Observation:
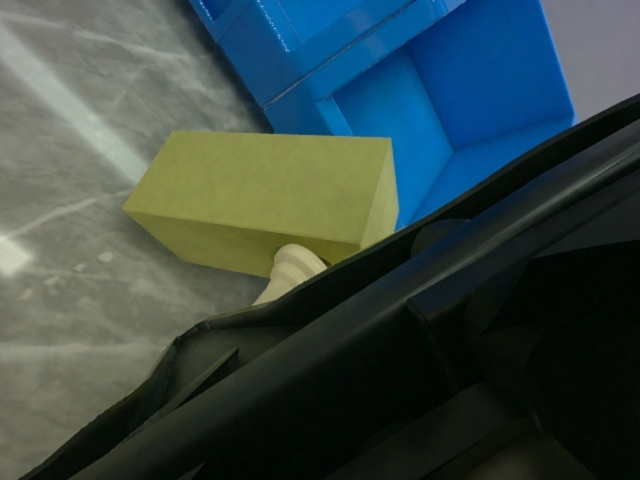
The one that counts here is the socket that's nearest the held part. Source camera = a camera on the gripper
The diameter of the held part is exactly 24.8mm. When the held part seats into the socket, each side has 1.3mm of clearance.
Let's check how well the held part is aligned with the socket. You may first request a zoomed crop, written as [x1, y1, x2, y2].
[230, 160, 410, 340]
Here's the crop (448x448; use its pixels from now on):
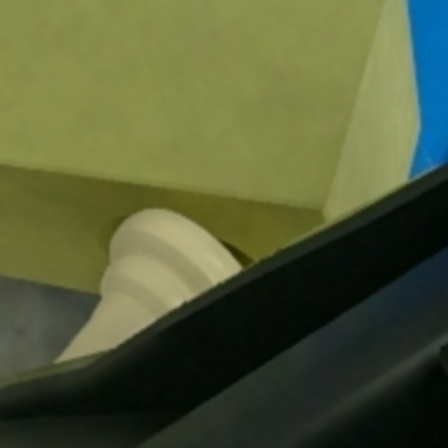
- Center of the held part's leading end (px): (197, 280)
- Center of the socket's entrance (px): (182, 263)
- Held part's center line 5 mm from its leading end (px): (172, 304)
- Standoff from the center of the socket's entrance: 6.4 mm
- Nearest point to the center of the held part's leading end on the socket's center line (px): (169, 302)
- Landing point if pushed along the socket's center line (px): (211, 239)

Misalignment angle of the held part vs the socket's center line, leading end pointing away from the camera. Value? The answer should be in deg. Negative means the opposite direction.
9

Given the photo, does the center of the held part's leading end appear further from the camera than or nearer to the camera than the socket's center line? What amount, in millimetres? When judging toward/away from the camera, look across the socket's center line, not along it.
Nearer, 12.0 mm

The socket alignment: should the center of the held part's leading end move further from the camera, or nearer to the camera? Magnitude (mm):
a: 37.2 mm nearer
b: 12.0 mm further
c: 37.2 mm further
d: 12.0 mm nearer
b

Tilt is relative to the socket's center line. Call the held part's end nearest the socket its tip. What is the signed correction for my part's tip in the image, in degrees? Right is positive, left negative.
-25°

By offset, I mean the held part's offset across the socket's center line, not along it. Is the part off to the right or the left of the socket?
It's off to the right.
